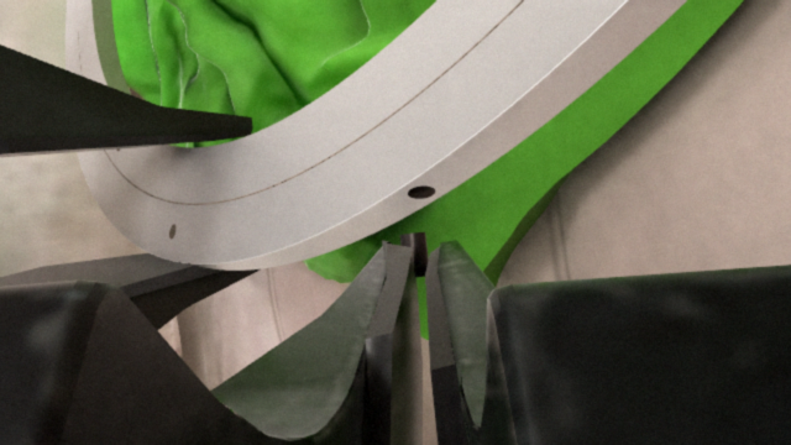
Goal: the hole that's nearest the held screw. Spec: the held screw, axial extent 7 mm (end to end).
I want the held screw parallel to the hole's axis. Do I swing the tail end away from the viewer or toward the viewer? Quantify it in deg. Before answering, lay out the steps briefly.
If it were straight, the held screw would be seen about 66° from end-on
It's seen about 87° from end-on
Its tail end leans 87 - 66 = 21° away from the viewer, so its leading end points toward the viewer
Answer: toward, 21°

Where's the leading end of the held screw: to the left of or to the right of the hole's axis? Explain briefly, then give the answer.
Leading end at (412, 233), hole at (421, 192)
Gap along the axis ≈ 4.7 mm
Pushed straight in, it lands at (410, 208)
Its miss has a component of 13.0 px to the left
Scale that way ≈ 6.16 px/mm
Offset = 13.0 / 6.16 = 2.1 mm
Answer: left

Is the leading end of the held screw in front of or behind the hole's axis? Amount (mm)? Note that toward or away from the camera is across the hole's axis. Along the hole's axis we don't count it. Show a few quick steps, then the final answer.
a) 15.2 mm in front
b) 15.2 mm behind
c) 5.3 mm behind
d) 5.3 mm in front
Leading end at (412, 233), hole at (421, 192)
Gap along the axis ≈ 4.7 mm
Pushed straight in, it lands at (410, 208)
Its miss has a component of 14.4 px away from the viewer
Scale that way ≈ 2.73 px/mm
Offset = 14.4 / 2.73 = 5.3 mm
Answer: c

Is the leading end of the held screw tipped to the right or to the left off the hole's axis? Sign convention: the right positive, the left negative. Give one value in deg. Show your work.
Leading end at (412, 233)
10 mm back along its center line: (419, 295)
If it were straight, that would be at (417, 291)
The difference has a component of 1.3 px to the right
At about 6.25 px/mm, that's 1.3 / 6.25 = 0.2 mm
Its tail end leans asin(0.2 / 10) = 1° that way, so its leading end points to the left
Answer: -1

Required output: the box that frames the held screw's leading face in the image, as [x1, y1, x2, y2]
[400, 232, 425, 235]

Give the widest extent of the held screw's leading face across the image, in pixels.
25 px

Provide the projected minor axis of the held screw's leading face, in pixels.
2 px

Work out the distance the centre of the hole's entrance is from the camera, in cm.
13.6 cm

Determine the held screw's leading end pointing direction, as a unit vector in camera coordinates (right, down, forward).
[-0.11, -0.99, 0.08]

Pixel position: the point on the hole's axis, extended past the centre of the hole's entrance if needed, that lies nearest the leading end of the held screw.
(424, 219)
